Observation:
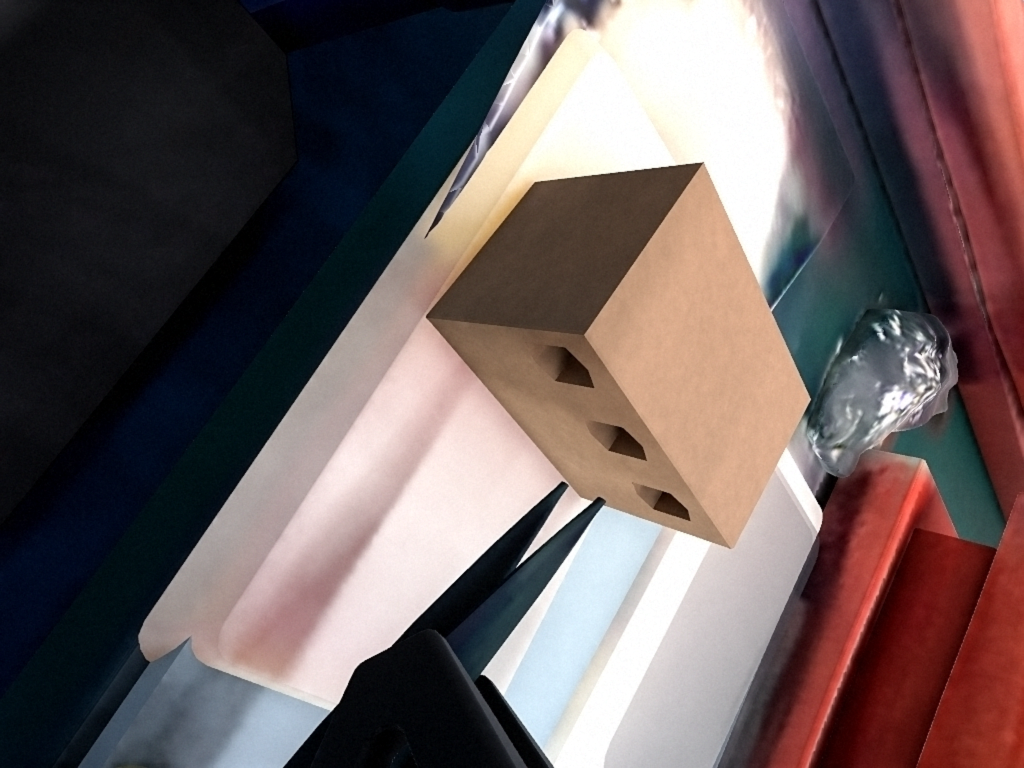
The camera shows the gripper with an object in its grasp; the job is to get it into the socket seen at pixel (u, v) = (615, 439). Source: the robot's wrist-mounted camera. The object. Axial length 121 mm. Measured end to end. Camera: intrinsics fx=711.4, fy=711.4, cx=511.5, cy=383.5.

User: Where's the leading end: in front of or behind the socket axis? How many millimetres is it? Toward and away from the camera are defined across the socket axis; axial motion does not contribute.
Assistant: In front, 9.1 mm

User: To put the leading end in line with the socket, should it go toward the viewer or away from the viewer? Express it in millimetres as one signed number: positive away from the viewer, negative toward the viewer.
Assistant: +9.1

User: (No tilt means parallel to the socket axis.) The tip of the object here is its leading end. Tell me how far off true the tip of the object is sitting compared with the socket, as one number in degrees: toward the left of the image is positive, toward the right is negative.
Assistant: -8.2°

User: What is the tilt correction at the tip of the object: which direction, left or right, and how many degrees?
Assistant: Left, 8.2°

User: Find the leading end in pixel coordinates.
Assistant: (583, 490)

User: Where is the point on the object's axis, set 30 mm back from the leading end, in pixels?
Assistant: (468, 624)

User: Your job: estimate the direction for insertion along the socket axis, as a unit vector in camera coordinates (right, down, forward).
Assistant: [0.55, -0.76, 0.35]

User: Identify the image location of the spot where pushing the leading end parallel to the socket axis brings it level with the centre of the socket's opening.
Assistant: (625, 424)

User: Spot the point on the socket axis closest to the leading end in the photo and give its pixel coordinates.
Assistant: (576, 501)
